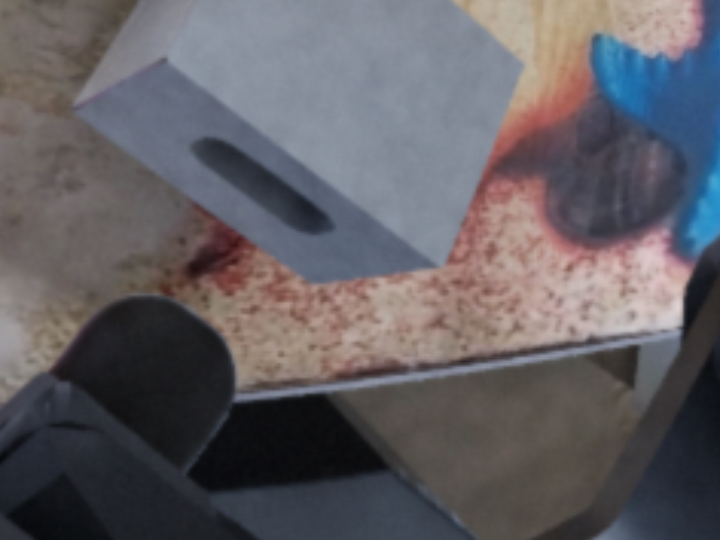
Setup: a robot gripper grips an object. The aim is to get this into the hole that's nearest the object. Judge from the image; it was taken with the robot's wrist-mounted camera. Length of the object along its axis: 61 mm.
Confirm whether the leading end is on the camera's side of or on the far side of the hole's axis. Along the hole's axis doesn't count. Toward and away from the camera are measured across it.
camera's side
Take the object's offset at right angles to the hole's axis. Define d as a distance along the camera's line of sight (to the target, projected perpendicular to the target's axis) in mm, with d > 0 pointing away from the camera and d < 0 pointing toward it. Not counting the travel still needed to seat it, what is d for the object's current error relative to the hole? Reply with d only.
-7
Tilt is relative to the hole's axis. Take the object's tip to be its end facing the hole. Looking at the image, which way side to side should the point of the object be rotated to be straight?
Left
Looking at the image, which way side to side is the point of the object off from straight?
Right
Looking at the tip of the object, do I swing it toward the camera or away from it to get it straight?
Away
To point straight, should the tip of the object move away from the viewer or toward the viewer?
away
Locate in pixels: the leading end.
(197, 316)
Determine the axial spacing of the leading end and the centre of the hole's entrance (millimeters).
30 mm
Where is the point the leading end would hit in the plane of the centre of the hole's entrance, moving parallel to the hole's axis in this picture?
(271, 174)
